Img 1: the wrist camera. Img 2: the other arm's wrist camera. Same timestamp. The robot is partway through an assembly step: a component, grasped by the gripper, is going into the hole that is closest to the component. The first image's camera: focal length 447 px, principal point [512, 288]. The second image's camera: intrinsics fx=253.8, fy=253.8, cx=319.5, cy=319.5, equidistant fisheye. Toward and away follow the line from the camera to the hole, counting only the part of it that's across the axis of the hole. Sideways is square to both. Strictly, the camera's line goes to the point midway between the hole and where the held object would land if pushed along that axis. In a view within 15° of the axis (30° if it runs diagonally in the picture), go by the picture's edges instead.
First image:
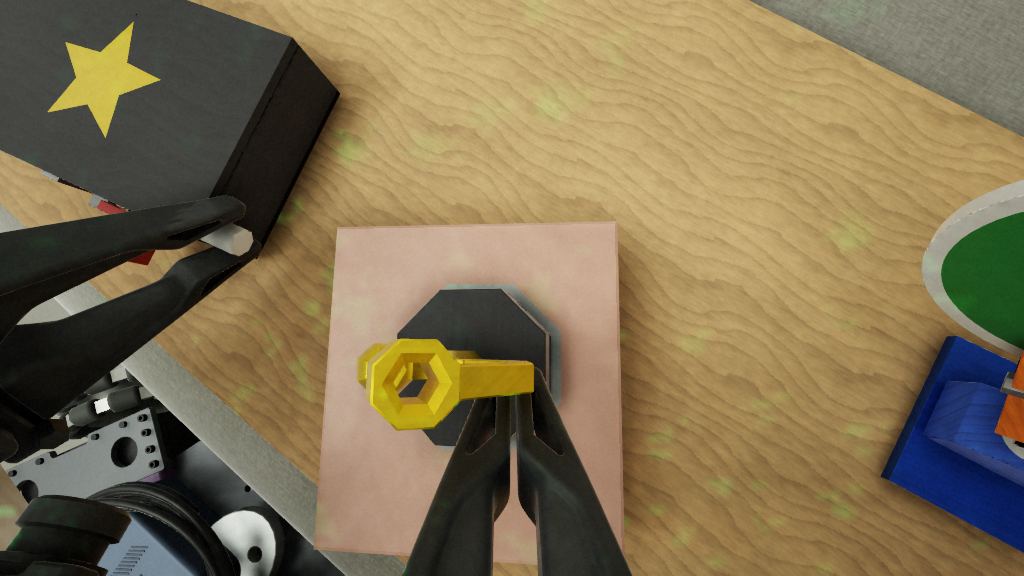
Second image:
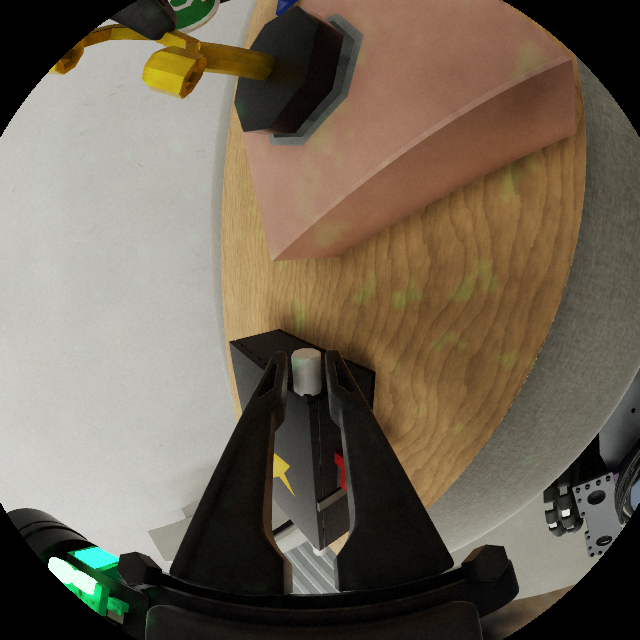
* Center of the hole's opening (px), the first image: [478, 365]
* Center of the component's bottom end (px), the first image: [477, 365]
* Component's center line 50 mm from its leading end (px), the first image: [412, 372]
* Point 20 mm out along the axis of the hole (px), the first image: [464, 366]
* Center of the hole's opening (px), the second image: [301, 78]
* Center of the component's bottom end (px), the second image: [292, 74]
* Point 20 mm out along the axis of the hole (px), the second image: [247, 62]
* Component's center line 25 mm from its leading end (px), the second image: [221, 59]
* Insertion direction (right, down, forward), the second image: [0.78, -0.20, 0.59]
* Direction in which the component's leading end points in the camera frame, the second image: [0.75, -0.27, 0.60]
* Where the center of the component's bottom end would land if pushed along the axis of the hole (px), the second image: [300, 77]
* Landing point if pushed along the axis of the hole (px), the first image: [479, 364]

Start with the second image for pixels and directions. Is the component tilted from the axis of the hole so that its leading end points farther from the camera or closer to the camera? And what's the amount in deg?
Farther, 4°

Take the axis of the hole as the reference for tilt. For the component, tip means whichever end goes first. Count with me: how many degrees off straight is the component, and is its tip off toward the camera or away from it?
4 degrees, away from the camera.

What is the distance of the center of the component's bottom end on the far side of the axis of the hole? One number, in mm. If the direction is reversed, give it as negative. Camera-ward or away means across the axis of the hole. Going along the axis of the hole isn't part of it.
0.3

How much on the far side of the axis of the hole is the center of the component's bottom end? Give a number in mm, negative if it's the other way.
0.3

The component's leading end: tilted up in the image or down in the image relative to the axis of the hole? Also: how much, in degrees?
Up, 1°

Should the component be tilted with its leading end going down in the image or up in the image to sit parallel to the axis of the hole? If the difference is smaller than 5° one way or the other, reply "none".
none
